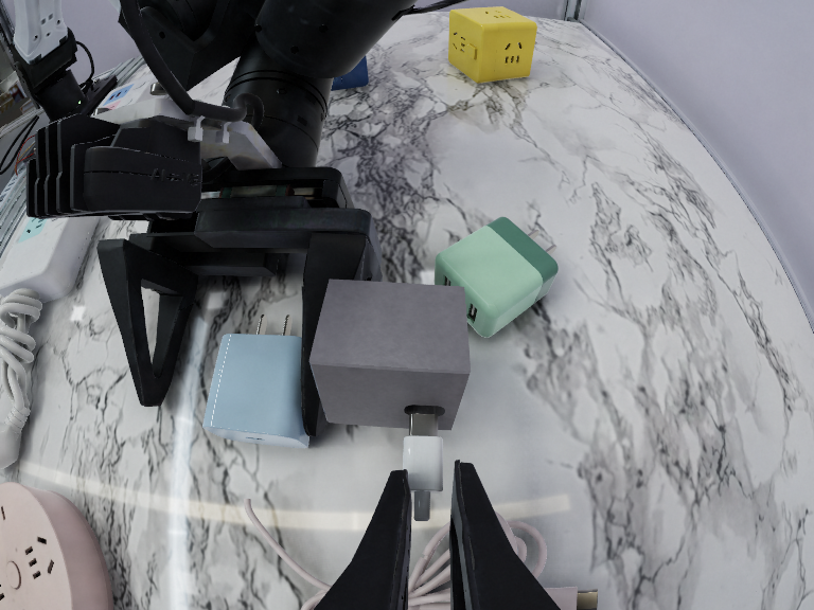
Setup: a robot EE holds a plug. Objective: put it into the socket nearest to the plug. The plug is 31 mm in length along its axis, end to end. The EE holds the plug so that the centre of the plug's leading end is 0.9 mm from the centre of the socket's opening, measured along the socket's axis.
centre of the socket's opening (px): (424, 411)
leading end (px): (423, 415)
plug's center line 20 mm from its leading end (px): (422, 483)
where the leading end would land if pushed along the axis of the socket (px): (423, 412)
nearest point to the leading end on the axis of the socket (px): (424, 413)

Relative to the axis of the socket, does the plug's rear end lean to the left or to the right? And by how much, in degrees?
0.5° right

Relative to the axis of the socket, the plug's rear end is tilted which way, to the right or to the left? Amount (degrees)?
0.5° right

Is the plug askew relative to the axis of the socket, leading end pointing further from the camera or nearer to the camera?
nearer

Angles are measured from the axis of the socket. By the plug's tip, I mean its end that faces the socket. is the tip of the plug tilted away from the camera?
no

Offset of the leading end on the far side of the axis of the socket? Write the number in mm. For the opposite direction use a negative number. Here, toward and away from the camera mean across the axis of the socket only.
0.7
